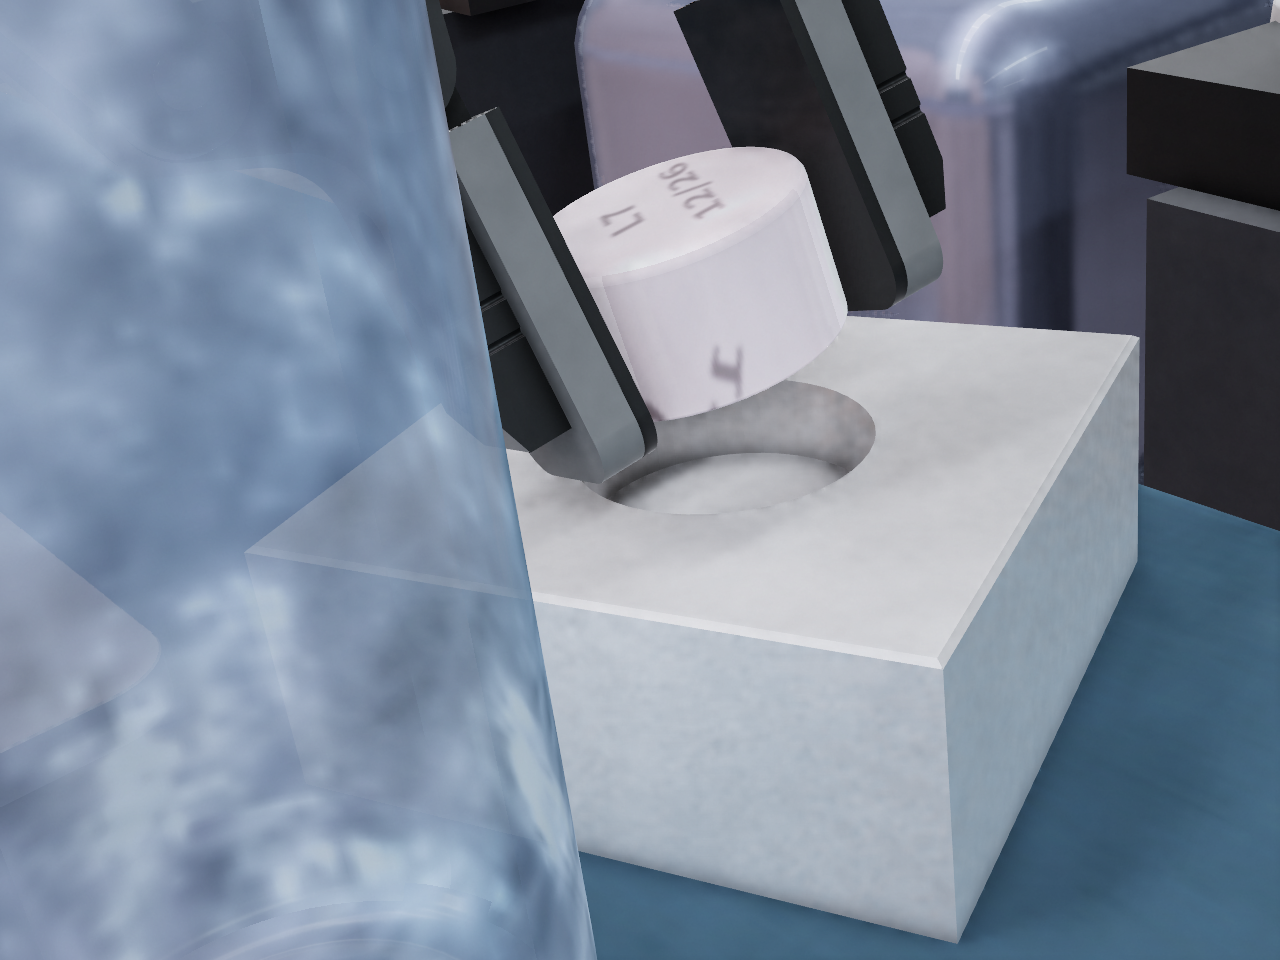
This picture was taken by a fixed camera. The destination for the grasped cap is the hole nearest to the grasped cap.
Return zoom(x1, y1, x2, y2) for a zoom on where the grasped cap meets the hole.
zoom(450, 130, 1090, 770)
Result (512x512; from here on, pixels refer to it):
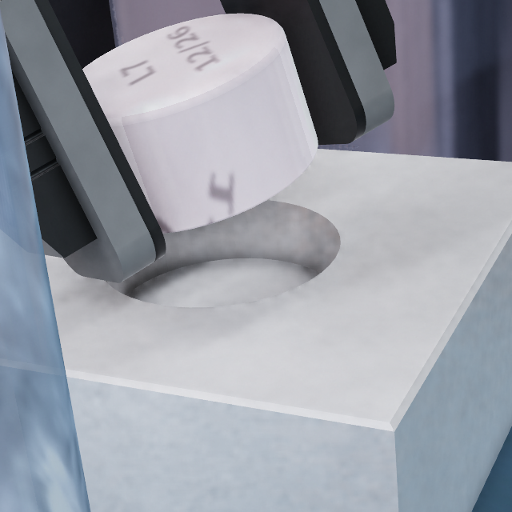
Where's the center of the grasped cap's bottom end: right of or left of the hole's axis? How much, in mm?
left, 0.6 mm
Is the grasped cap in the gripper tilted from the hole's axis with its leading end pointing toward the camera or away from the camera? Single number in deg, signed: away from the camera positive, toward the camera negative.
1
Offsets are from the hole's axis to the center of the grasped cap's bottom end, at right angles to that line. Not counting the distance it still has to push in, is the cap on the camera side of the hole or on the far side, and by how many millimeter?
On the camera side, 4.1 mm.
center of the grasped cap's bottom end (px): [205, 174]
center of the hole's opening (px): [218, 249]
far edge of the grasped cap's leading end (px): [200, 130]
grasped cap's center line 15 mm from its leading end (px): [172, 76]
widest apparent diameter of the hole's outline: 242 px
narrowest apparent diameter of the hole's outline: 105 px
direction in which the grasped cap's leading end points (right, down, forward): [0.32, 0.83, 0.45]
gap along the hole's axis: 13.6 mm
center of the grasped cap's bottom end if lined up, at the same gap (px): [208, 162]
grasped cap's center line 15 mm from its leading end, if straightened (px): [193, 70]
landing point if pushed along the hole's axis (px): [215, 261]
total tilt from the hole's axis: 11°
